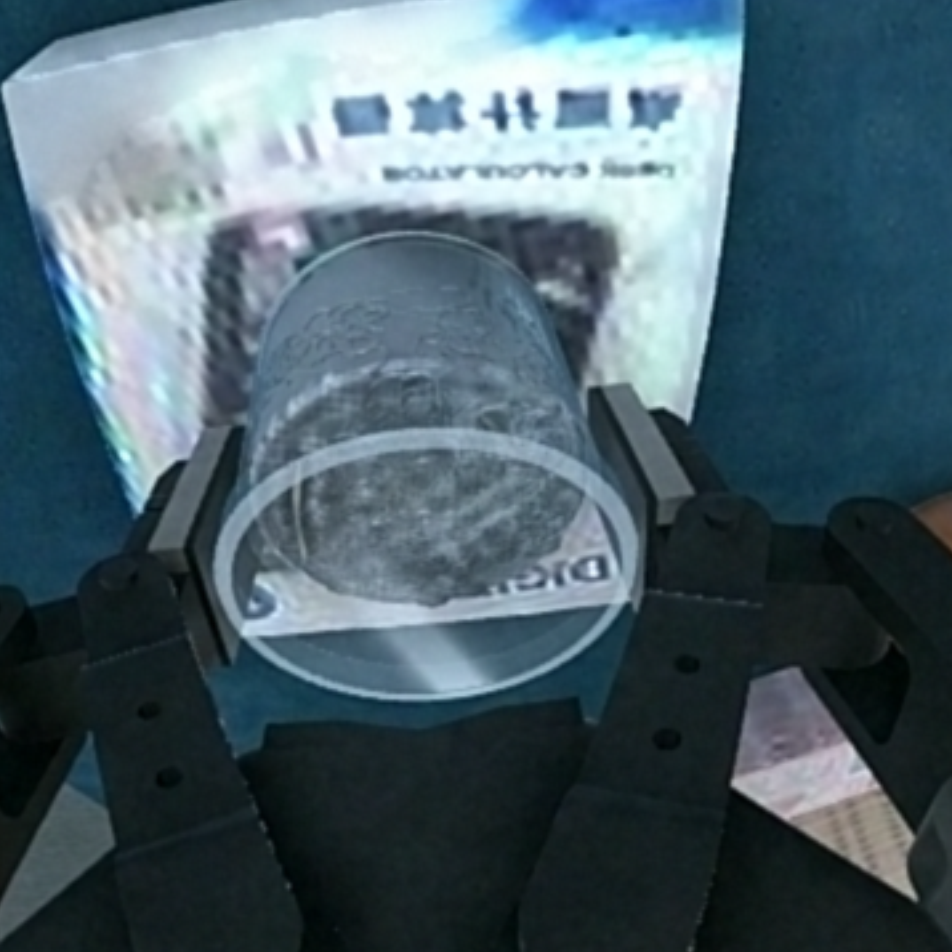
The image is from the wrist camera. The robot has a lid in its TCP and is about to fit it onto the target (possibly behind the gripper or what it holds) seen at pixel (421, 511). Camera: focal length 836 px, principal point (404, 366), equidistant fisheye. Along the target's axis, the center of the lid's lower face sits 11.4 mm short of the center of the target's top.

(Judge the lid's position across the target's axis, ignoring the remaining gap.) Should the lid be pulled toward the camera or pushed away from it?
pushed
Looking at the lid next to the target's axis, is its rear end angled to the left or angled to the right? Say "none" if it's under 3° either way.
none
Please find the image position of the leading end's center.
(425, 555)
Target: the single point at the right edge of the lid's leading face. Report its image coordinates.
(627, 536)
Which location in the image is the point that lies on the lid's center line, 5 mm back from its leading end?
(427, 582)
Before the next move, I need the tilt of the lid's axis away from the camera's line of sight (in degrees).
49°
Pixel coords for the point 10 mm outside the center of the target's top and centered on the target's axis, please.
(425, 559)
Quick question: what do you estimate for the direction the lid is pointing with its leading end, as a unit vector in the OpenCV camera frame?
[-0.03, -0.59, 0.80]
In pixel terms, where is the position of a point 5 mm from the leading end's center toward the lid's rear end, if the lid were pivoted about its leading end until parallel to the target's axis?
(428, 581)
